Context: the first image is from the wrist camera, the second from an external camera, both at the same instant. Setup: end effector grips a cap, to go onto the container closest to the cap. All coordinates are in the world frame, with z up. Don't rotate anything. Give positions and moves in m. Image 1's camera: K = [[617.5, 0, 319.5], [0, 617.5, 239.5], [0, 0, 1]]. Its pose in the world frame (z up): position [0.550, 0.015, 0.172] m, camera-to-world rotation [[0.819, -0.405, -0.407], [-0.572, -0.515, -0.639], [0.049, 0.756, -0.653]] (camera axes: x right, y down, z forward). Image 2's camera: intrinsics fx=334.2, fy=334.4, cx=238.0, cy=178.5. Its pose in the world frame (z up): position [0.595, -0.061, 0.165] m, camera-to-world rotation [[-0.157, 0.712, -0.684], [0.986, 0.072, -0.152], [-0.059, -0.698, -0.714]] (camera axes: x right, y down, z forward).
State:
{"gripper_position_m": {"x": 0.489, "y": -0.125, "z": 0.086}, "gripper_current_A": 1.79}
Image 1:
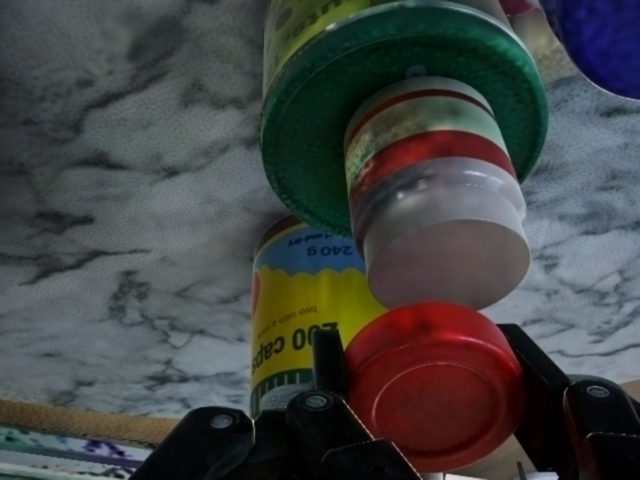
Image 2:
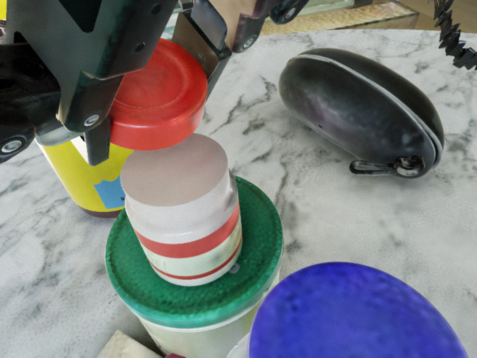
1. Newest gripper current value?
1.79 A
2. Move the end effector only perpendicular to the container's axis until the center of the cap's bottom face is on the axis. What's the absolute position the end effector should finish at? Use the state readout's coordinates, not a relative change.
{"x": 0.505, "y": -0.112, "z": 0.086}
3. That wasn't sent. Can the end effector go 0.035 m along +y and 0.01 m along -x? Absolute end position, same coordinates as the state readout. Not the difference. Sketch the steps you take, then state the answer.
Now at {"x": 0.489, "y": -0.125, "z": 0.086}
Move by {"x": -0.010, "y": 0.035, "z": 0.000}
x: 0.489 - 0.010 = 0.479
y: -0.125 + 0.035 = -0.090
z: 0.086 + 0.000 = 0.086
So: {"x": 0.479, "y": -0.090, "z": 0.086}
